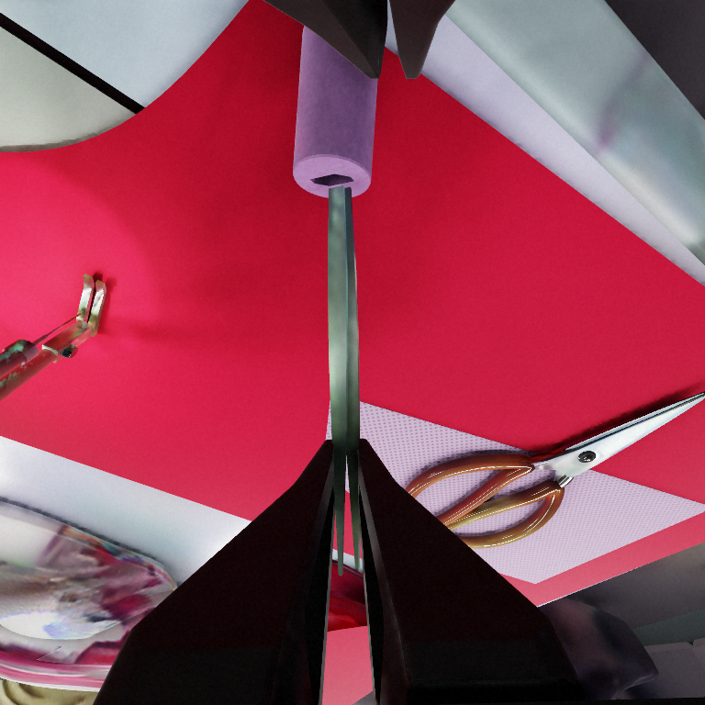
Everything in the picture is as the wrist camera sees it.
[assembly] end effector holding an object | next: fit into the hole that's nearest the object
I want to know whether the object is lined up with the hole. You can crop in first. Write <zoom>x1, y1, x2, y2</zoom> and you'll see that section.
<zoom>260, 170, 410, 320</zoom>
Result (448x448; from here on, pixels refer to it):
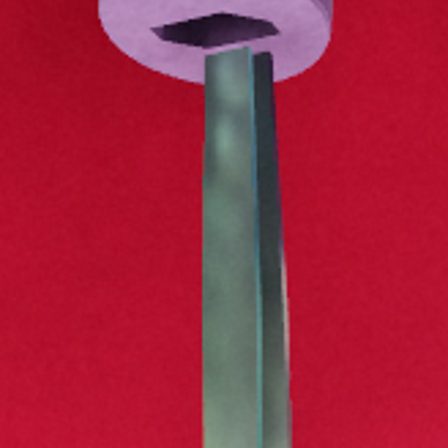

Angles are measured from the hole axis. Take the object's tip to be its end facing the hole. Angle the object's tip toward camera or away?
away

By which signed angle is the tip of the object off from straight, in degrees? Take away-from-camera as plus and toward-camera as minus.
-6°

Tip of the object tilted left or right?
Left

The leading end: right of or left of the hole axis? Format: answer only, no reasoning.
Right
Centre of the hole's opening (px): (215,31)
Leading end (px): (238,51)
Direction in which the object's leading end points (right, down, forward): [-0.02, -1.00, -0.10]
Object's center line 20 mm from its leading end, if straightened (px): (224,250)
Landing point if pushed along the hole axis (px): (239,32)
